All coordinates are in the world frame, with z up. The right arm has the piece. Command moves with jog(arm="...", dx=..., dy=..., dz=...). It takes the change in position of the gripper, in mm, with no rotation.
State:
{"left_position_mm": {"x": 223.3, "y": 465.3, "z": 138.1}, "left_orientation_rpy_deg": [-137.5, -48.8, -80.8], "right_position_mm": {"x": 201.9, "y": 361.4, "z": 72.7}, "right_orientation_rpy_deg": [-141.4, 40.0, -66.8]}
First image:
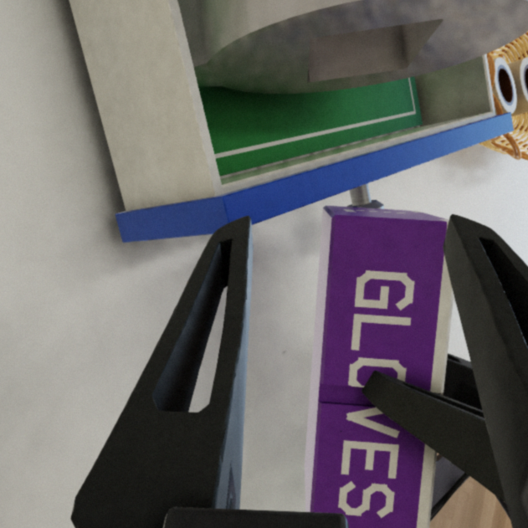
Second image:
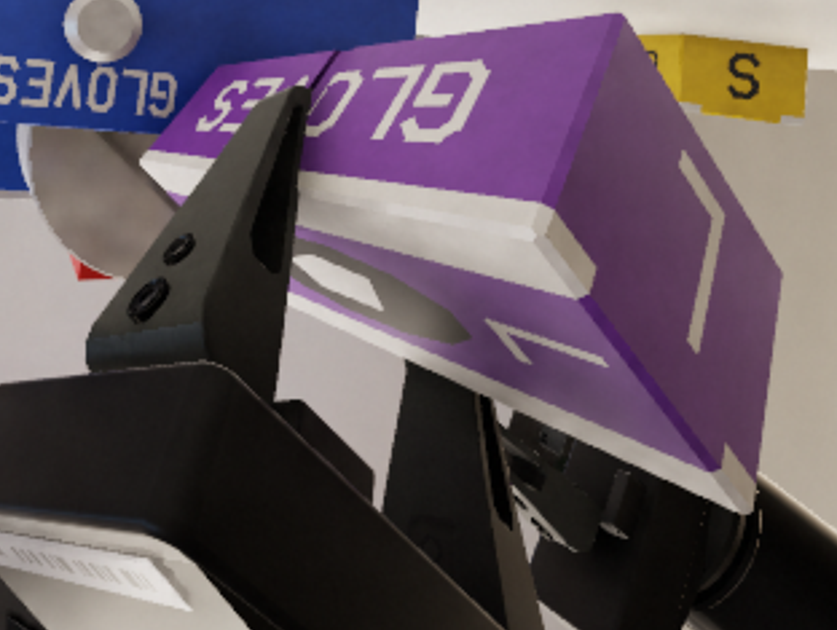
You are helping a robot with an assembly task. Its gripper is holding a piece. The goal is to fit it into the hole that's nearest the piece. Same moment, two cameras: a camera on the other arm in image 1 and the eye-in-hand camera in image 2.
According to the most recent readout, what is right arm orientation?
[-141.4, 40.0, -66.8]
